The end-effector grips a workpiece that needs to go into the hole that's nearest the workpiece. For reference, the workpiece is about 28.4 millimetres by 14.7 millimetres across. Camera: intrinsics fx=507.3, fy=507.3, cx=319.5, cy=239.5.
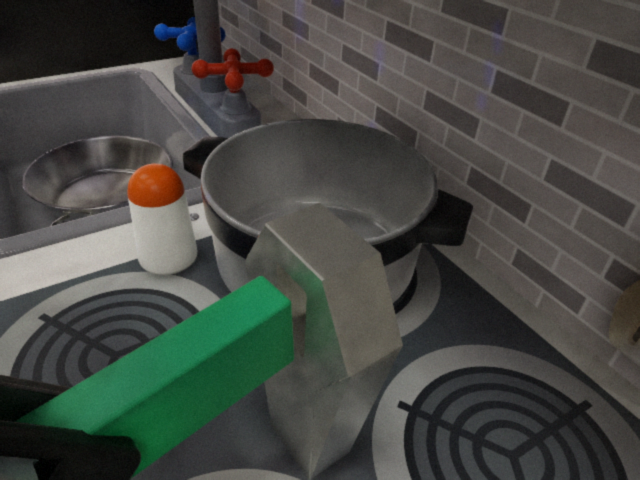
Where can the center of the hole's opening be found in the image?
(290, 312)
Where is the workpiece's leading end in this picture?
(279, 317)
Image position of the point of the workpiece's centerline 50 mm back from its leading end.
(126, 419)
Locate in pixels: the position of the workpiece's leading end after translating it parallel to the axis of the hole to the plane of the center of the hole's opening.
(291, 312)
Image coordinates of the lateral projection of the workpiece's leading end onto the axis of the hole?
(279, 317)
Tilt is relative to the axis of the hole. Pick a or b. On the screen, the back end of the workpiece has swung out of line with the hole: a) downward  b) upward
a
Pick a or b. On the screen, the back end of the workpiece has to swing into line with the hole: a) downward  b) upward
b
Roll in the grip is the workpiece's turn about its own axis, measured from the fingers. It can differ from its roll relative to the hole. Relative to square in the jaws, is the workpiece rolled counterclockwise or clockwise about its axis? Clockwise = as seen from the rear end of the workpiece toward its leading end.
Clockwise
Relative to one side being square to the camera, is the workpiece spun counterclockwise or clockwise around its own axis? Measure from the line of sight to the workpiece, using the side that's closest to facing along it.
Counterclockwise
